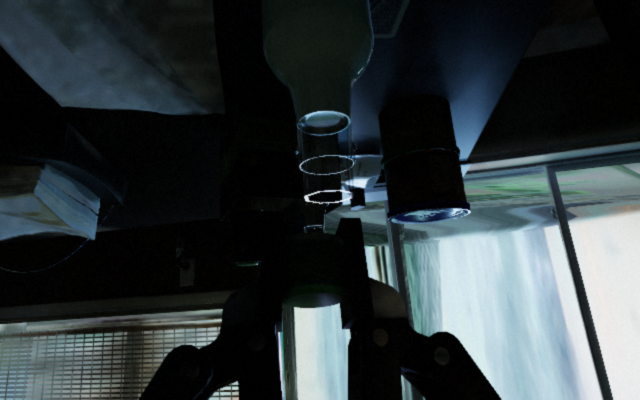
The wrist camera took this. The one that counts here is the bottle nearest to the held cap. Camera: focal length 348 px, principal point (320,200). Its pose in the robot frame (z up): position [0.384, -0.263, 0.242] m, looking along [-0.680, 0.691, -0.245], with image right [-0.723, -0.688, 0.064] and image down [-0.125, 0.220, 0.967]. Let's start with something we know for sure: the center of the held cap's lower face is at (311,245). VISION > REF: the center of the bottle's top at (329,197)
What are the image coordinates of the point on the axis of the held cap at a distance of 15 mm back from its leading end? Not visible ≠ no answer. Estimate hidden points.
(313,284)

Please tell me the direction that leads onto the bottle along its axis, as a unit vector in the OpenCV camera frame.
[-0.06, -0.97, 0.25]

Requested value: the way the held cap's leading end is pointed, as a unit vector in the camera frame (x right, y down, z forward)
[-0.06, -0.86, 0.50]

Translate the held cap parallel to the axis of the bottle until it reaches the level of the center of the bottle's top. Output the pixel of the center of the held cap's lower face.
(308,198)

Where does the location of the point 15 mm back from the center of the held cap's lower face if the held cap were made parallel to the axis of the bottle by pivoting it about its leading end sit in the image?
(313,286)

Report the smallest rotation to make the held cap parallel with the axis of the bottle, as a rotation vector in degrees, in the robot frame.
[-11, -11, 0]

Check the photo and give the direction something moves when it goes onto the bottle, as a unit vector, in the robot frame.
[0.00, 0.00, -1.00]

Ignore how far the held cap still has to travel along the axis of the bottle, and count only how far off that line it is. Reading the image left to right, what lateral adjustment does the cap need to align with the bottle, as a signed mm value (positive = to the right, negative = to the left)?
+8.1 mm

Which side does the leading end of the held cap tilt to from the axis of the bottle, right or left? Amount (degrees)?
0°

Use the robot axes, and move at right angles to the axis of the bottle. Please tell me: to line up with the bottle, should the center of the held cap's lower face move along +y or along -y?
-y

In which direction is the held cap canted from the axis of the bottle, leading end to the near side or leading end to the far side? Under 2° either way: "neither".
far side

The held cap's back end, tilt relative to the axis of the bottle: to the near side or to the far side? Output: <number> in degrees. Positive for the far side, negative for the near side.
-16
